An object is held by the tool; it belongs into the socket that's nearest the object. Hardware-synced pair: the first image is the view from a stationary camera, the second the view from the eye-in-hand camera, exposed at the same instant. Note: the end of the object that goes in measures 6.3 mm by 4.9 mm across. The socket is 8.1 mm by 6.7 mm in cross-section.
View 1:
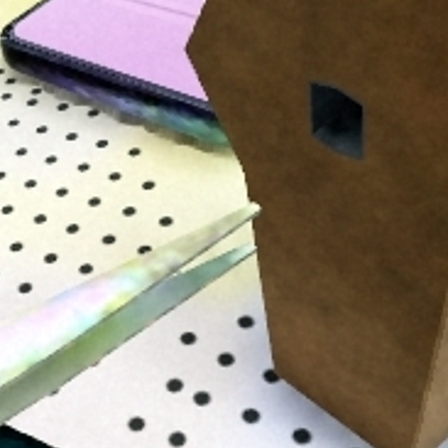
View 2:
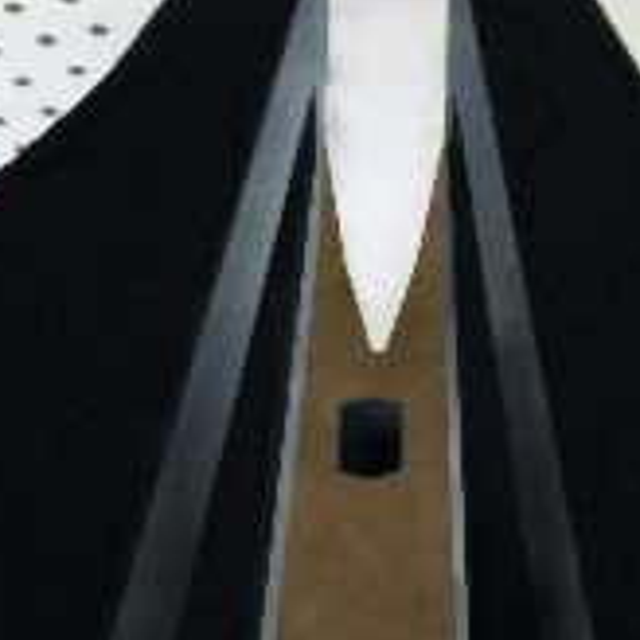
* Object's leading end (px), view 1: [255, 227]
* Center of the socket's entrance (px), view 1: [336, 120]
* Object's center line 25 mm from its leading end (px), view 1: [74, 329]
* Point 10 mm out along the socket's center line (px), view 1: [270, 166]
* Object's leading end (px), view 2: [379, 318]
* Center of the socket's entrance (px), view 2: [370, 437]
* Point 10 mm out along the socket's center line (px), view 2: [372, 400]
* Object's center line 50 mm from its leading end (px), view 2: [385, 159]
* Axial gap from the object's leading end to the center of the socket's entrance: 12.2 mm
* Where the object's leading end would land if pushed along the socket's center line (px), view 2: [377, 366]
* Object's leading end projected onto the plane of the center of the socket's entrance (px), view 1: [331, 171]
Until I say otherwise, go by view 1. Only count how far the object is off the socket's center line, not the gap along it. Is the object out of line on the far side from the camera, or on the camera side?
On the far side from the camera, 6.3 mm.
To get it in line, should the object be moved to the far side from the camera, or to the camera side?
To the camera side, 6.3 mm.
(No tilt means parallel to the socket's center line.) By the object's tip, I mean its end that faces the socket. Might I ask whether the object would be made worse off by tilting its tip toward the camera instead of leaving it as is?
No
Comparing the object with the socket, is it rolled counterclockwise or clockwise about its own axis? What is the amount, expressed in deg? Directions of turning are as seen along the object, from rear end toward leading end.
Clockwise, 2°
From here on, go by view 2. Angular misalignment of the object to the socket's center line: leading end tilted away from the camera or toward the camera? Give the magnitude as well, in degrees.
Away, 9°
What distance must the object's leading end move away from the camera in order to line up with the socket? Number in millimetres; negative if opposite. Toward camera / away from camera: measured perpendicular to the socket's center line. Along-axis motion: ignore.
-7.6
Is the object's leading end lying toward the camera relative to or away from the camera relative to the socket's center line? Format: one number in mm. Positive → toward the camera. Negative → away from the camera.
-7.6
